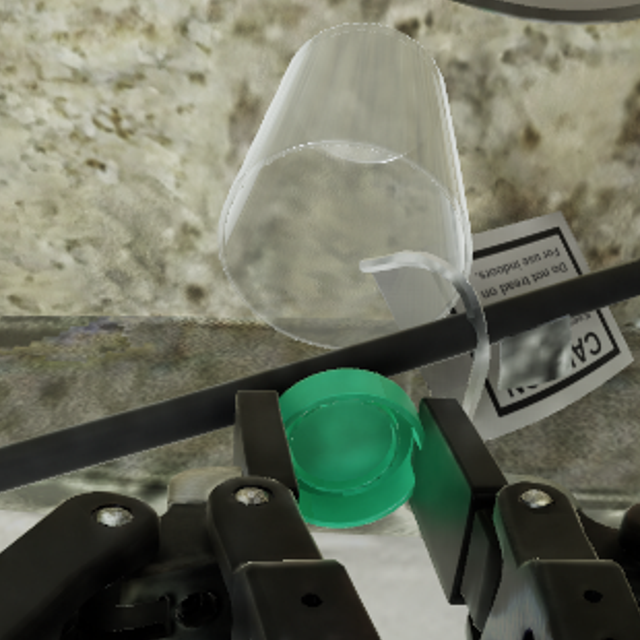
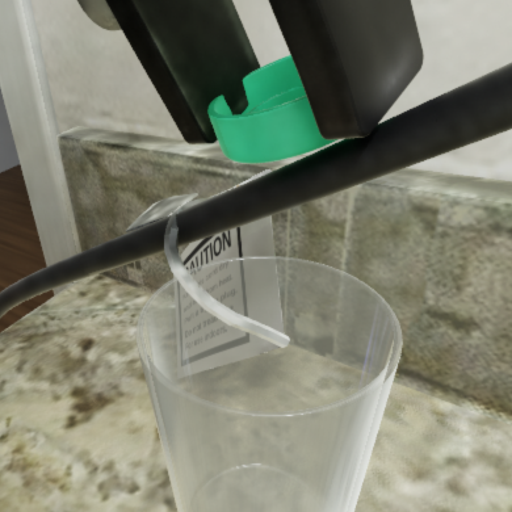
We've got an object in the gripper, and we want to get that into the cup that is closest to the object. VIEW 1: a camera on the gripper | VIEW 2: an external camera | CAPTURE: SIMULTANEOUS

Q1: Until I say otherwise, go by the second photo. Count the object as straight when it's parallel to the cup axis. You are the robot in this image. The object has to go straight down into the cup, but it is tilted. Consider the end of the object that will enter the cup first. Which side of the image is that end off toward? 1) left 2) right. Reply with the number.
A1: 2
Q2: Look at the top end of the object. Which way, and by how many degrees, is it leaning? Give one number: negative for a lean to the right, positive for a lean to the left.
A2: +17°
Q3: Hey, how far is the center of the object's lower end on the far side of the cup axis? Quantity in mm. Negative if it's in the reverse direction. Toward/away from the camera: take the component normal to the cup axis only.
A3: +16
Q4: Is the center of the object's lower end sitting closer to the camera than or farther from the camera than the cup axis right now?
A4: Farther
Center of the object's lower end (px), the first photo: (340, 435)
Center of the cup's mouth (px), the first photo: (343, 253)
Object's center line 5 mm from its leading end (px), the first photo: (344, 450)
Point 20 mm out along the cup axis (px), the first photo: (334, 314)
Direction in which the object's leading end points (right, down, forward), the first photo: [0.05, -0.54, 0.84]
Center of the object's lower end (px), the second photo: (298, 125)
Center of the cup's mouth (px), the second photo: (261, 319)
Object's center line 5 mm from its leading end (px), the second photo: (291, 100)
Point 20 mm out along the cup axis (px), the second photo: (262, 234)
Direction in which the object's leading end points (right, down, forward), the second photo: [0.41, 0.77, 0.50]
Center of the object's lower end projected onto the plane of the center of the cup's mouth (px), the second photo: (291, 278)
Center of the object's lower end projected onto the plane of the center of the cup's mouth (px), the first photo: (356, 318)
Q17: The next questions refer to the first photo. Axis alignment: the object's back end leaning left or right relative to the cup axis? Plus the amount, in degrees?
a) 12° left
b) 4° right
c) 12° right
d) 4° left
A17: c
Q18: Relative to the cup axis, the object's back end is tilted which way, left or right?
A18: Right
